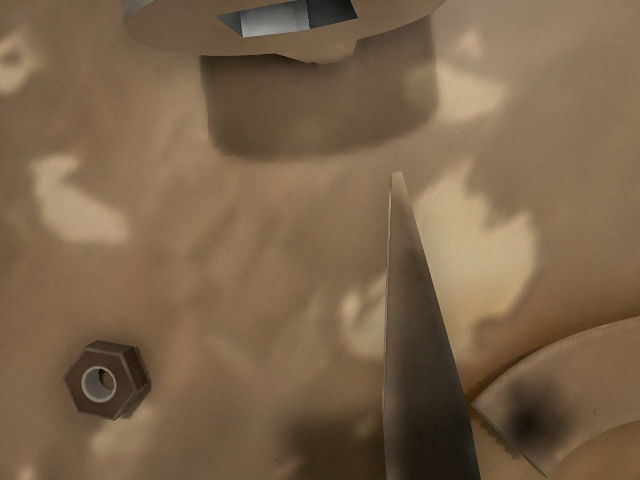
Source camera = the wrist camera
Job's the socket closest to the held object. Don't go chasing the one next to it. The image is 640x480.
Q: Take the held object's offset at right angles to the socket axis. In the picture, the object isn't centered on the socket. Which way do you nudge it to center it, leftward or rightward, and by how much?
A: Leftward, 9.3 mm
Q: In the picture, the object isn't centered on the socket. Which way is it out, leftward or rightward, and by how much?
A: Rightward, 9.3 mm
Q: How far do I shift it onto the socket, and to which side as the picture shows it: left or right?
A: 9.3 mm to the left
